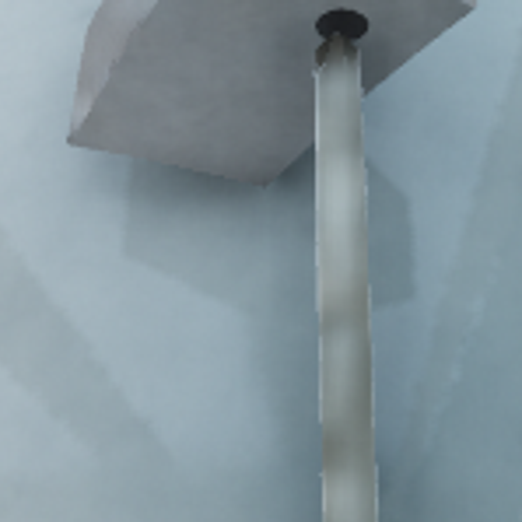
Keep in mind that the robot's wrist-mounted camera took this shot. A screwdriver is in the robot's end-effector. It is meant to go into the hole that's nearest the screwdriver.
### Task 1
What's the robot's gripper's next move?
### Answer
Shift the screwdriver 0.0007 m right. Then slide it straight in.
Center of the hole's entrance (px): [342, 25]
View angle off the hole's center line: 43 degrees
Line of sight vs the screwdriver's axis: 43 degrees
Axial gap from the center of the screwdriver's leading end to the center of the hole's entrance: 0.0020 m
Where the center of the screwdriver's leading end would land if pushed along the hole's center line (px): [336, 26]
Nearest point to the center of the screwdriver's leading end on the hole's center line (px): [342, 35]
